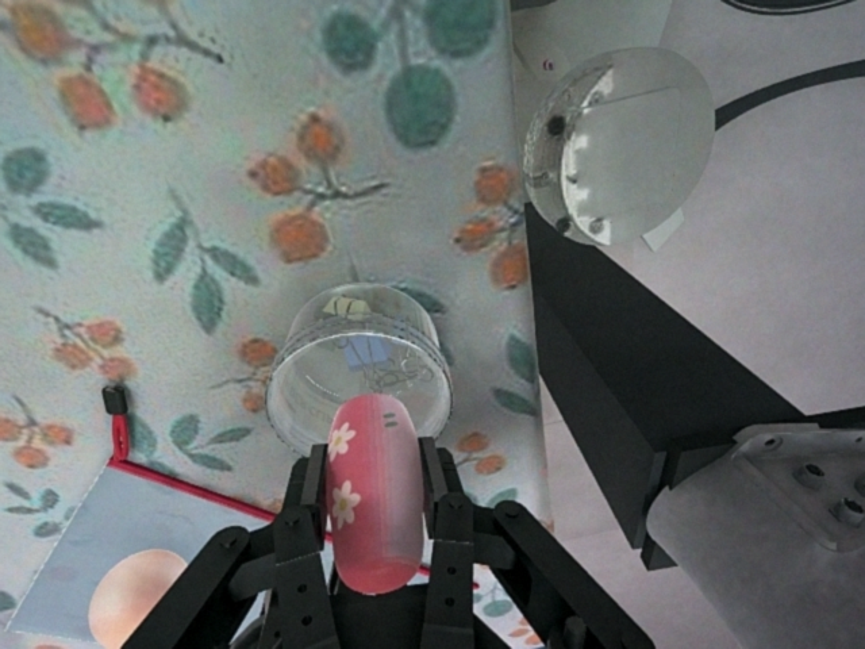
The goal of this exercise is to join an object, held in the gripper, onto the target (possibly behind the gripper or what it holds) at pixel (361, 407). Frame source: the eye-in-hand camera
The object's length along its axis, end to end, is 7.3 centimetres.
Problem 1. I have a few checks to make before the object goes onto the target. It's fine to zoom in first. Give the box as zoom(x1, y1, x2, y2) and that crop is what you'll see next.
zoom(100, 129, 620, 649)
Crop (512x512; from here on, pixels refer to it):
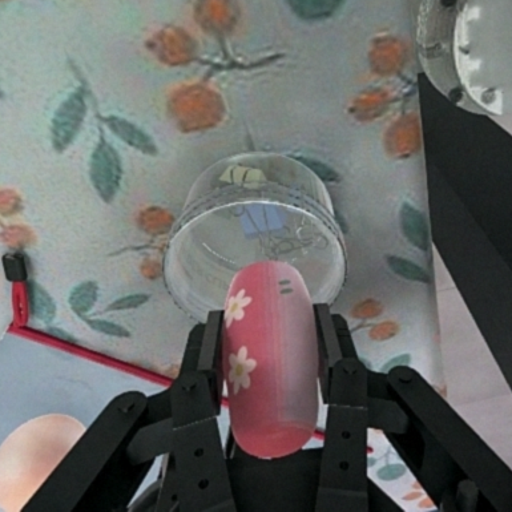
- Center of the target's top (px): (257, 274)
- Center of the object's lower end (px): (266, 282)
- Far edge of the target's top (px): (255, 337)
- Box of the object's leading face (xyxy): [231, 260, 301, 303]
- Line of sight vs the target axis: 42 deg
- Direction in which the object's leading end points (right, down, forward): [-0.16, -0.66, 0.74]
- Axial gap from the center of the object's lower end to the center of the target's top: 13.1 mm
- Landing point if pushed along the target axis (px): (267, 265)

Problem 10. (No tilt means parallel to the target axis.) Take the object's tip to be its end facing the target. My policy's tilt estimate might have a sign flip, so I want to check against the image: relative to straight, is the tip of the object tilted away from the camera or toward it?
The tip is tilted toward the camera.

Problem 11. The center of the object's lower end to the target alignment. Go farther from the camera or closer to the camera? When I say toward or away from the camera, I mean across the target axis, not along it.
Farther

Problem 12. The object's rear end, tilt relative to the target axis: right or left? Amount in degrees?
Right, 4 deg

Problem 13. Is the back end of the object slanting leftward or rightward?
It slants rightward.

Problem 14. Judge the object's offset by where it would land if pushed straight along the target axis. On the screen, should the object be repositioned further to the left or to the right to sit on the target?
It should be repositioned further to the left.

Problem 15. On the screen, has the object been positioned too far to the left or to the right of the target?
It has been positioned too far to the right.
